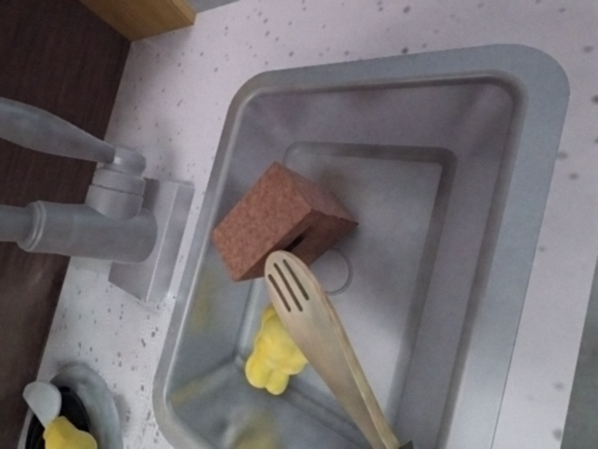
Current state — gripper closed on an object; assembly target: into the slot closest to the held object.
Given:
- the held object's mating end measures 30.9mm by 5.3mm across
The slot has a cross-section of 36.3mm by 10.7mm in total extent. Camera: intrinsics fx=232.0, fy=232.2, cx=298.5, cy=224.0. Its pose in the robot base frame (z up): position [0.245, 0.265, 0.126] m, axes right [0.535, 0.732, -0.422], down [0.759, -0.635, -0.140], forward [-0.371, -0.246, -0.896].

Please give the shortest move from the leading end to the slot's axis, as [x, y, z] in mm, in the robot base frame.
[0.0, 6.3, -17.4]
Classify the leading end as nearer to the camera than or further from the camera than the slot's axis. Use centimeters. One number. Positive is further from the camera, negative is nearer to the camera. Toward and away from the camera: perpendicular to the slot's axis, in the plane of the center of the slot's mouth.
-1.37
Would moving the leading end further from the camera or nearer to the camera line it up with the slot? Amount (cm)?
Further, 1.37 cm
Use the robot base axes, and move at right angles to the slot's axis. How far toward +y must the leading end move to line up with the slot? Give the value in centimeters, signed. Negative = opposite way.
0.63
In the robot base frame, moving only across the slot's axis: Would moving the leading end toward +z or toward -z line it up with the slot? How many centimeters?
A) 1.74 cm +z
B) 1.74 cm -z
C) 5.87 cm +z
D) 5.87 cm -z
B
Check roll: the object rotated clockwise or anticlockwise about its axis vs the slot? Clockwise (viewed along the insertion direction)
Anticlockwise
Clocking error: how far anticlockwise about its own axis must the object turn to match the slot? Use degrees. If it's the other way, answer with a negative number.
-15
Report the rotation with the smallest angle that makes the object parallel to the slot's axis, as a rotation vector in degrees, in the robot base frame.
[0, -1, 1]
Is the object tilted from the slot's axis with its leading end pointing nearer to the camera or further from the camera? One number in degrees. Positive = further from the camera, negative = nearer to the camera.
-1
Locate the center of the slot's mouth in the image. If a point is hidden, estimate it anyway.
[292, 246]
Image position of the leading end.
[270, 254]
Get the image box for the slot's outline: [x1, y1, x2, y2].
[267, 225, 315, 264]
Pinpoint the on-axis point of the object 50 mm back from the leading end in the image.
[325, 344]
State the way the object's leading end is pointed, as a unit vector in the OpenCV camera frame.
[-0.53, -0.77, 0.36]
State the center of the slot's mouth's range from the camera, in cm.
13.8 cm
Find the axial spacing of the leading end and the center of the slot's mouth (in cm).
0.21 cm
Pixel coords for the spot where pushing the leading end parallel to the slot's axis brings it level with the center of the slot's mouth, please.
[268, 251]
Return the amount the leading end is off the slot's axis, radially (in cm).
1.85 cm
